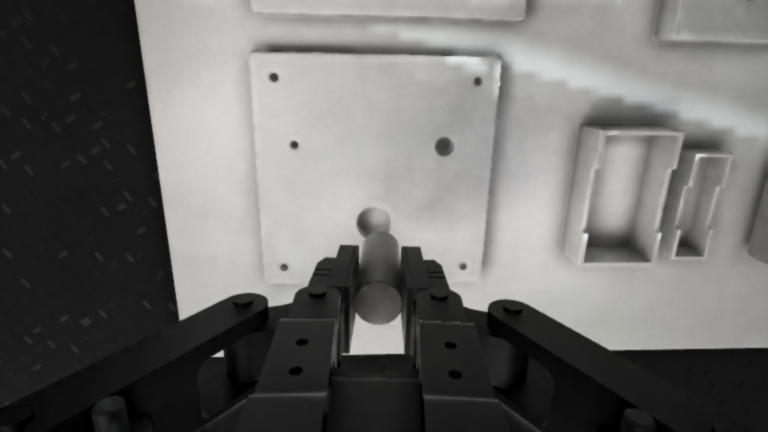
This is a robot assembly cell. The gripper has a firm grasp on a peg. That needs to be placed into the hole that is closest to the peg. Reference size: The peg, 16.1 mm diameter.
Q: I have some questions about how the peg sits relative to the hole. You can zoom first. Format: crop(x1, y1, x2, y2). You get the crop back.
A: crop(290, 160, 440, 310)
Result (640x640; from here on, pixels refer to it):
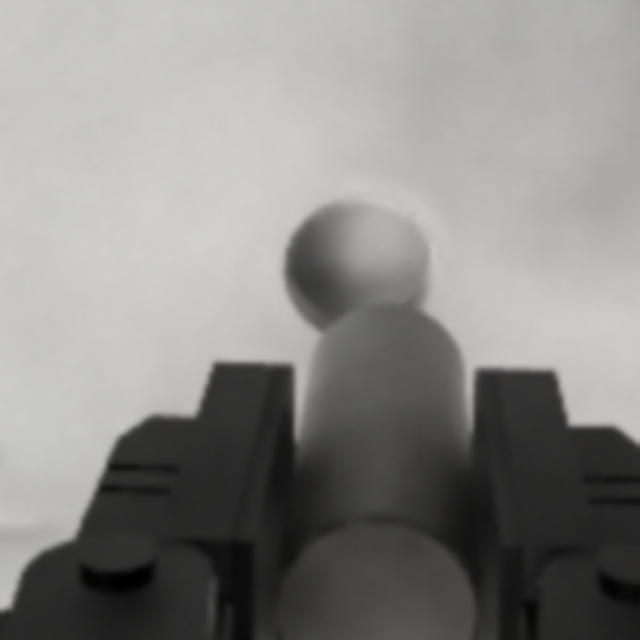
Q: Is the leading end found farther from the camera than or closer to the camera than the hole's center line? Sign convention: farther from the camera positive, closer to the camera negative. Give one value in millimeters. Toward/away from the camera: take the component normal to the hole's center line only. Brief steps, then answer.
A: Leading end at [386, 377], hole at [360, 269]
Gap along the axis ≈ 25.5 mm
Pushed straight in, it lands at [376, 294]
Its miss has a component of 25.8 px farther from the camera
Scale that way ≈ 8.23 px/mm
Offset = 25.8 / 8.23 = 3.1 mm
So: +3.1
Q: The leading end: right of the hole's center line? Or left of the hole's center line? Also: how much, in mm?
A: right, 1.5 mm
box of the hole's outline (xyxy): [285, 198, 434, 339]
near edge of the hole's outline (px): [351, 198]
